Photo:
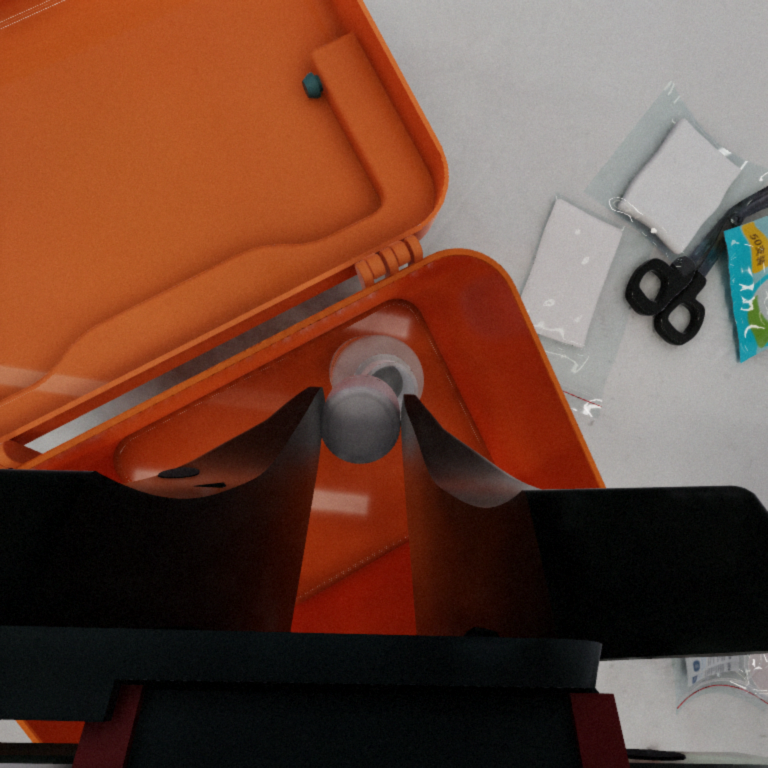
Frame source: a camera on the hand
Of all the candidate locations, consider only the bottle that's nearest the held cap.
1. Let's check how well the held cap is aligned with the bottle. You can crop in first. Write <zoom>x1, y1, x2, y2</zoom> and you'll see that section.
<zoom>230, 300, 430, 500</zoom>
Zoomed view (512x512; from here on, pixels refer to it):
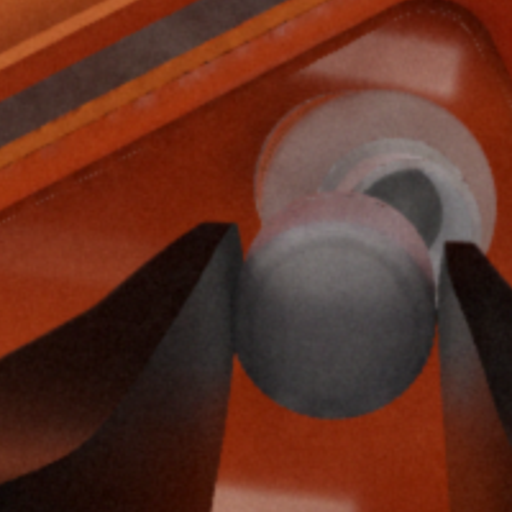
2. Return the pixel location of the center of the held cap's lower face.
(338, 284)
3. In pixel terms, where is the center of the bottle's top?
(411, 231)
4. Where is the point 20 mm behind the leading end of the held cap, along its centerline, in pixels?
(332, 323)
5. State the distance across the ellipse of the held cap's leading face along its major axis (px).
191 px
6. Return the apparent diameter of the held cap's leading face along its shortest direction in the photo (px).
183 px
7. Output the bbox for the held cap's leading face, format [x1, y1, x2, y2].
[243, 190, 434, 375]
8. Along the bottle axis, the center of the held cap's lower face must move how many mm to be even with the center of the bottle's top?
Unclear when looking along the axis: probably 0 to 18 mm. A side view would settle it.
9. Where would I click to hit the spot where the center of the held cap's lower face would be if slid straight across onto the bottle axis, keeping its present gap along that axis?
(422, 239)
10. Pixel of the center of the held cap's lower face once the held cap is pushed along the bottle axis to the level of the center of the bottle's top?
(332, 273)
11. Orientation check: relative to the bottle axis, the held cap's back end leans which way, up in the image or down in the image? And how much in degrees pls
Down, 5 degrees
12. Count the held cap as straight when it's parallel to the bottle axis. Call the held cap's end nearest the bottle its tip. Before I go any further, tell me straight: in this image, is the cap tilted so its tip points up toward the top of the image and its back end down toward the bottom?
Yes
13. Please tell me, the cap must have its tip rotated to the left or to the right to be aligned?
To the left.
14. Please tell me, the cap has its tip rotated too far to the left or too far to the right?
Too far to the right.
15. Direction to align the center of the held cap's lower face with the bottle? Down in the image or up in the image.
Up
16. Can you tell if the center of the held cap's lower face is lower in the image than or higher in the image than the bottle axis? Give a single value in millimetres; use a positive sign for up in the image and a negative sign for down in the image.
-6
